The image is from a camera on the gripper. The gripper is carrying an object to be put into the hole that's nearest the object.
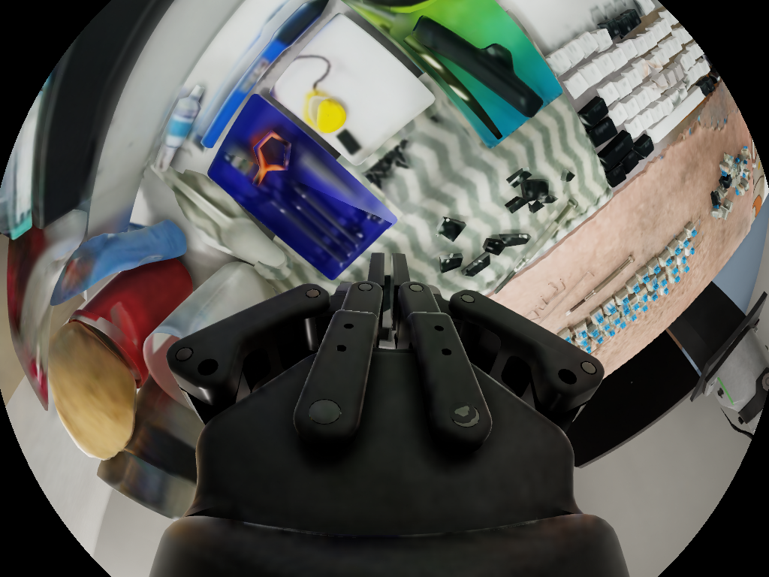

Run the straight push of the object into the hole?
No. Turn the object 26 deg clockwise, as seen from its tail end. Then push it straight in.
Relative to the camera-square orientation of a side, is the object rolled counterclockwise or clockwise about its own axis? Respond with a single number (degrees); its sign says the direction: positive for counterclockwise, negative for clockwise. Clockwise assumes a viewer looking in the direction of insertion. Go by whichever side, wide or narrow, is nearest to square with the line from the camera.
+27
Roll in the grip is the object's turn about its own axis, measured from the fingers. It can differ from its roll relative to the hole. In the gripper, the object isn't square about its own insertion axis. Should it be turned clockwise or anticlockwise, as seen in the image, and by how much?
clockwise, 24°
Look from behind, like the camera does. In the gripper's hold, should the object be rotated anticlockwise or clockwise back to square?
It should be rotated clockwise by 24 degrees.
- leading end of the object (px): (382,309)
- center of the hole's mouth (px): (379,333)
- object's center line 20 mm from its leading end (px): (386,279)
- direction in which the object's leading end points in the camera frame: [-0.09, 0.82, 0.56]
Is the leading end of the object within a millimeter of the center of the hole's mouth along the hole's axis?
no
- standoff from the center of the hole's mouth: 19.0 mm
